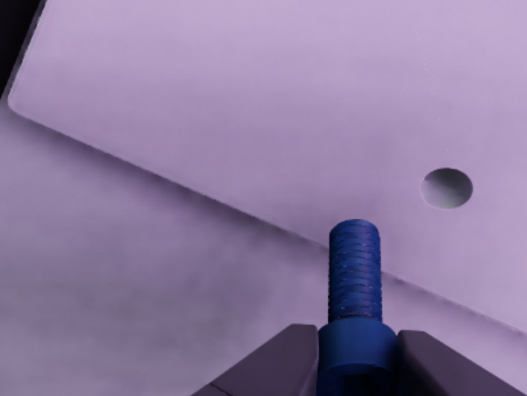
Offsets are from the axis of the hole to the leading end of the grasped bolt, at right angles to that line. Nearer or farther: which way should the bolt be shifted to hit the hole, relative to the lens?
Farther

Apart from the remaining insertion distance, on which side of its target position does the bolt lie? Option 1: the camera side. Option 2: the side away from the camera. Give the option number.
1

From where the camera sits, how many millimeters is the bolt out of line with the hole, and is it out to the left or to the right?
15.3 mm, to the left

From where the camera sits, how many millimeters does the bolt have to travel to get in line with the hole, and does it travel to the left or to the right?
15.3 mm, to the right

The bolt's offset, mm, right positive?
-15.3 mm

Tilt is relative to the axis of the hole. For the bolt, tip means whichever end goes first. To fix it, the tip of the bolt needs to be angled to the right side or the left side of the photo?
It needs to be angled to the right side.

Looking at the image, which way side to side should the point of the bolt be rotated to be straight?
Right

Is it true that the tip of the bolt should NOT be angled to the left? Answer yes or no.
yes

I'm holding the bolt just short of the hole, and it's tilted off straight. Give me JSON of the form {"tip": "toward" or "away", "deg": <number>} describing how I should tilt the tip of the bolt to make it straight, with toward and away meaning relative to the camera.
{"tip": "away", "deg": 10.2}

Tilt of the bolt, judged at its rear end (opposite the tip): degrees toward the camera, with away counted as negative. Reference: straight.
-10.2°
